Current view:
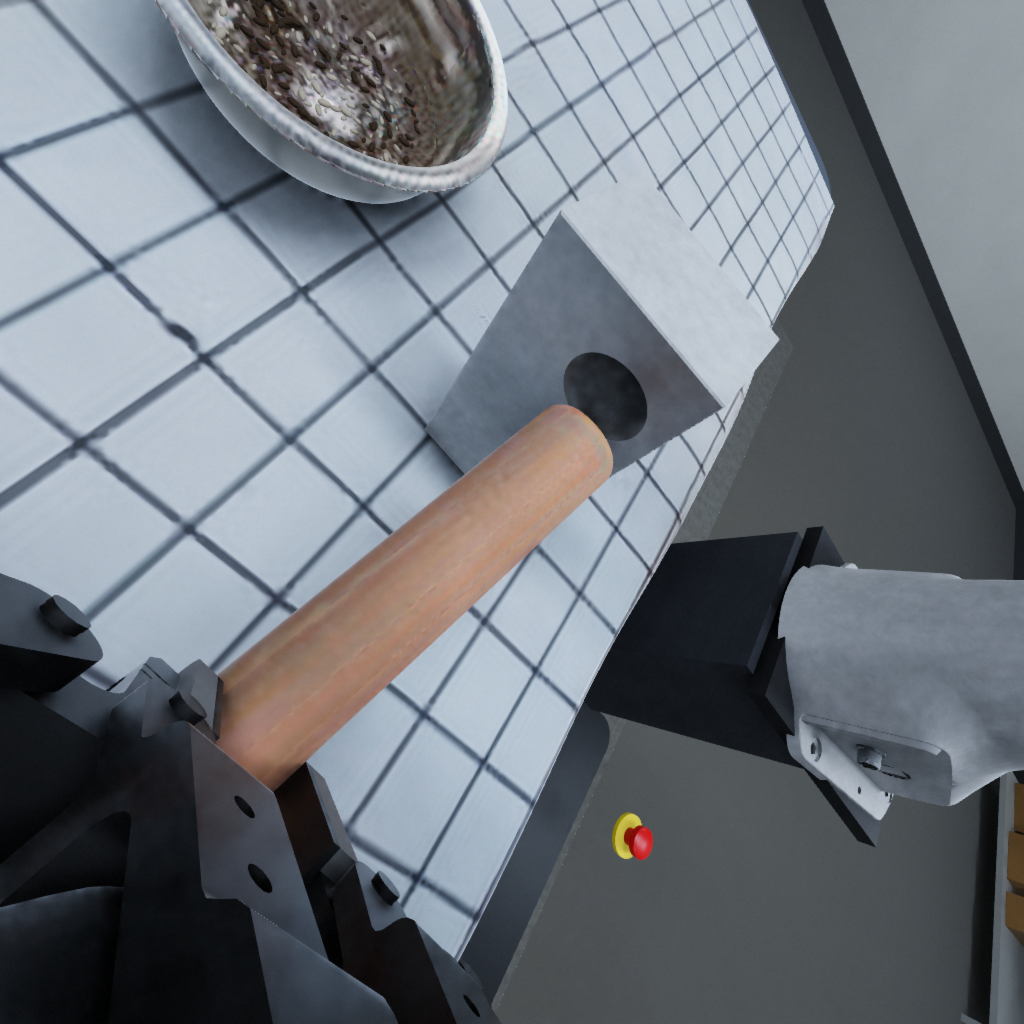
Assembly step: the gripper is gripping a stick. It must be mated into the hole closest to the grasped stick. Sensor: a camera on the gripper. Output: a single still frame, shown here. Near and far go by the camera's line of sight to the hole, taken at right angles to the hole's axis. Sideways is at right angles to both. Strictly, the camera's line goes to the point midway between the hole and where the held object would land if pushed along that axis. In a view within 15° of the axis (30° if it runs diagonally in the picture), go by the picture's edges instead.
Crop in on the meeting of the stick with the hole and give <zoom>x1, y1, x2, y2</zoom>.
<zoom>370, 300, 750, 680</zoom>
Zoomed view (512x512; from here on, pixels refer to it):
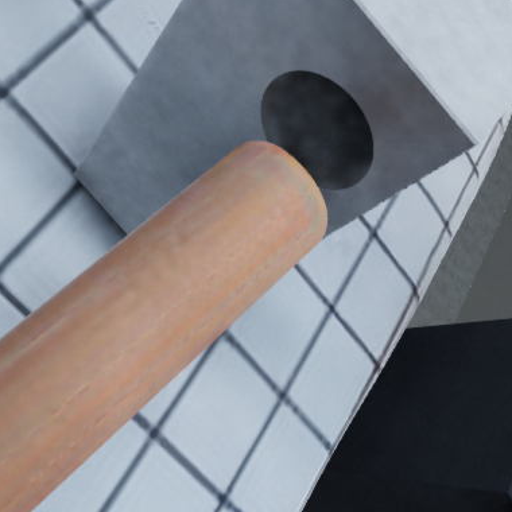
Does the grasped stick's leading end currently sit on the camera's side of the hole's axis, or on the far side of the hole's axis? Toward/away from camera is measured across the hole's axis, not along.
far side
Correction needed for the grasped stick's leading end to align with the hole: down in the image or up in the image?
up
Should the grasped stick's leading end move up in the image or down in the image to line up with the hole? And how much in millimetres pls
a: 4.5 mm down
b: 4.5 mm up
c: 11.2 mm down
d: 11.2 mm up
b
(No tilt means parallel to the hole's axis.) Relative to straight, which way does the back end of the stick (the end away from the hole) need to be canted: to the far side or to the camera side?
Camera side
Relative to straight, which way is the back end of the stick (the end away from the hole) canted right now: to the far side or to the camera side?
Far side
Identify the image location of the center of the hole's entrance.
[314, 133]
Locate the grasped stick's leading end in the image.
[286, 187]
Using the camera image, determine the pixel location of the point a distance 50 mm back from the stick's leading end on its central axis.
[117, 334]
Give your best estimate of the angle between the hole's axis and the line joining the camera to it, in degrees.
42°
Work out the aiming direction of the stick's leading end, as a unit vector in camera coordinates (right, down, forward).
[0.71, -0.62, 0.34]
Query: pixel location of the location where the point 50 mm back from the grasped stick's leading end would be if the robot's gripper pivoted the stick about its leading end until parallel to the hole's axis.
[137, 329]
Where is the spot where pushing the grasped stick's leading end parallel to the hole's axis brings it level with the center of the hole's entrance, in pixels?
[322, 153]
